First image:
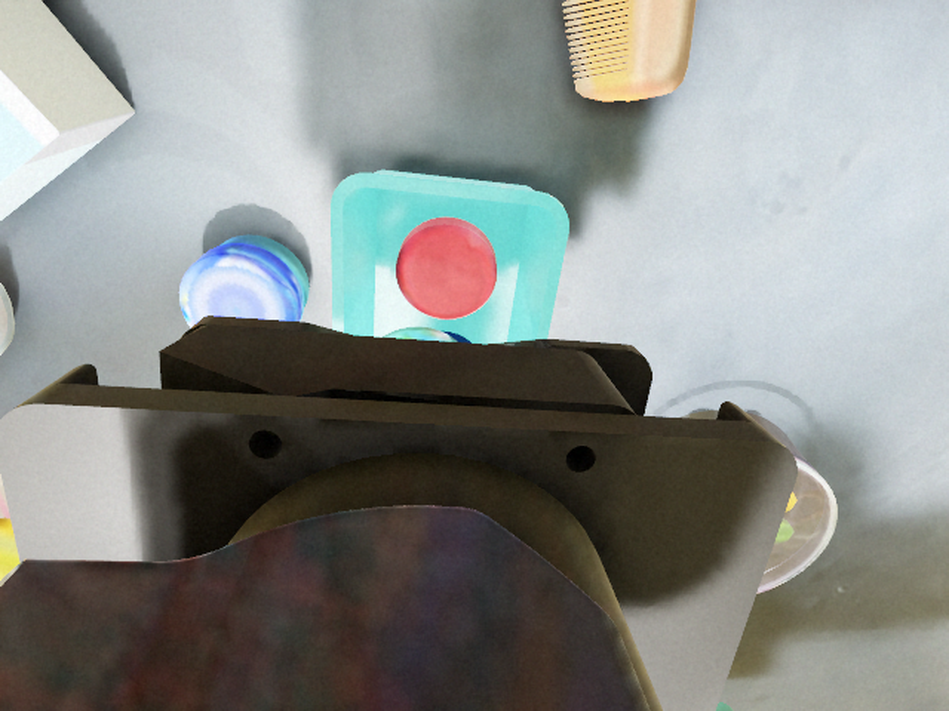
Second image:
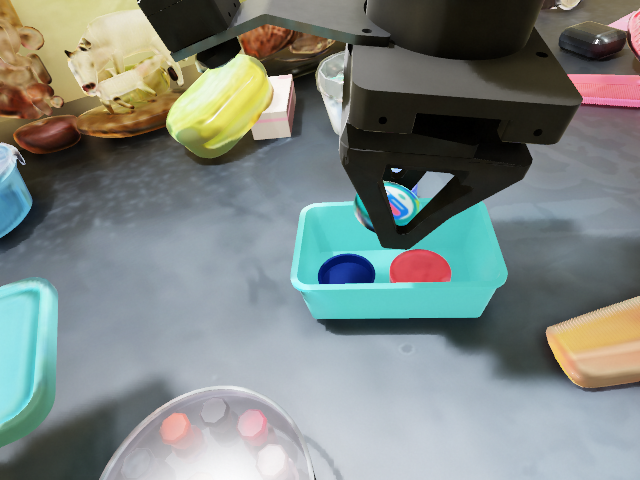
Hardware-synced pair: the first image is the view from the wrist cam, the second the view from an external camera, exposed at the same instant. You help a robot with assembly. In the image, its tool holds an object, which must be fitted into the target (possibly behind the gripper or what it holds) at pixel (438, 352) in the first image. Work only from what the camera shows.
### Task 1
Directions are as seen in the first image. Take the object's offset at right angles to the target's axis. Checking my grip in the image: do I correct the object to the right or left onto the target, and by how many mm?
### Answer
Right, 5.3 mm

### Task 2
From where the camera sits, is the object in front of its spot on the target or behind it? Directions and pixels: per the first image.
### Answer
behind

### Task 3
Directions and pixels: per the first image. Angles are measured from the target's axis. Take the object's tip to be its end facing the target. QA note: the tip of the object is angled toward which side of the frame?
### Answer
Left

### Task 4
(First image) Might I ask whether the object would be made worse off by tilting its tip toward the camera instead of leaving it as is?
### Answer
No

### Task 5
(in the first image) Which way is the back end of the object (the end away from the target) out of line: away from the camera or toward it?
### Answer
Toward it

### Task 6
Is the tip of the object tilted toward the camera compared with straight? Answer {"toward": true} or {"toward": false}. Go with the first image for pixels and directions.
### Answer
{"toward": false}
